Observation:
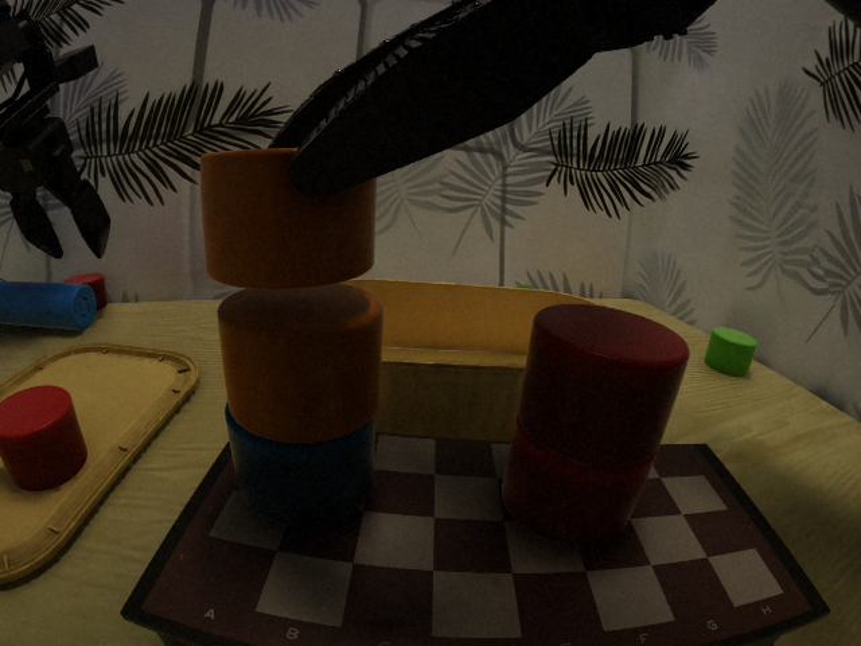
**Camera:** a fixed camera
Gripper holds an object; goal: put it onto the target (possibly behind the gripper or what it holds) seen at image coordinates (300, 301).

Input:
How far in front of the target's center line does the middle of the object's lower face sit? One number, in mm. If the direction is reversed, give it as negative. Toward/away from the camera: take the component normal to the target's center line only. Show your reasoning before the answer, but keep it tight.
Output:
Lower end at (290, 266), target at (300, 301)
Gap along the axis ≈ 11.0 mm
Pushed straight on, it lands at (290, 299)
Its miss has a component of 1.8 px away from the viewer
Scale that way ≈ 0.93 px/mm
Offset = 1.8 / 0.93 = 1.9 mm
So: -1.9
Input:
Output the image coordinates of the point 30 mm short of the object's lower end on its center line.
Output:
(289, 171)
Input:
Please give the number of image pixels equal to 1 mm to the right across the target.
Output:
3.1
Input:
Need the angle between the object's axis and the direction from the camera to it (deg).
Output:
76°
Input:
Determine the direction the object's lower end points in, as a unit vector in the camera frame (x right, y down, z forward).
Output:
[-0.06, 0.93, 0.36]
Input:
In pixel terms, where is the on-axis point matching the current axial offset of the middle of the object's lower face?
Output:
(299, 267)
